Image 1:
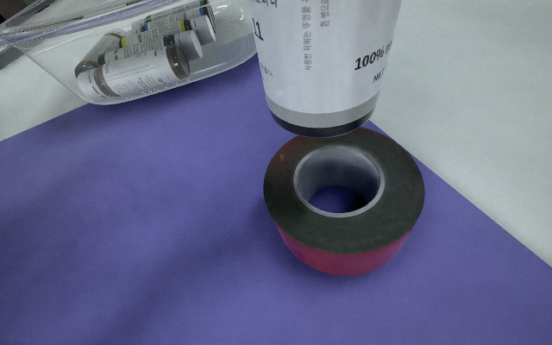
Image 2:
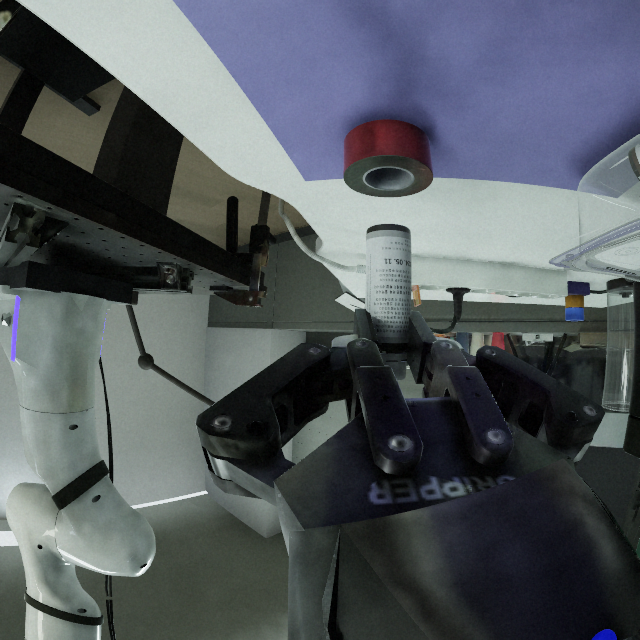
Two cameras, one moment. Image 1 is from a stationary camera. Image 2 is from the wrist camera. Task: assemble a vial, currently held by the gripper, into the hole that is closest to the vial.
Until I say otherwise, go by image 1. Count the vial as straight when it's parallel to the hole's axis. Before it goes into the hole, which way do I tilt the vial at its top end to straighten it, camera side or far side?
Camera side

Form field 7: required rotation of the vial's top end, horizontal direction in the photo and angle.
Left, 3.1°

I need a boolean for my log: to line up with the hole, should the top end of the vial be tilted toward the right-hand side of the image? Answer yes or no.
no

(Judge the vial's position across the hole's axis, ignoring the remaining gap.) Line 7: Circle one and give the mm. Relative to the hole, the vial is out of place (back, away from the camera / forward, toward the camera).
Forward, toward the camera, 3 mm

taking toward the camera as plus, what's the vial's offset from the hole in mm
+3 mm

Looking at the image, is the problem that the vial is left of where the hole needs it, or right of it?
It's left of it.

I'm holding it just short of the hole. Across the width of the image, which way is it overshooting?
To the left.
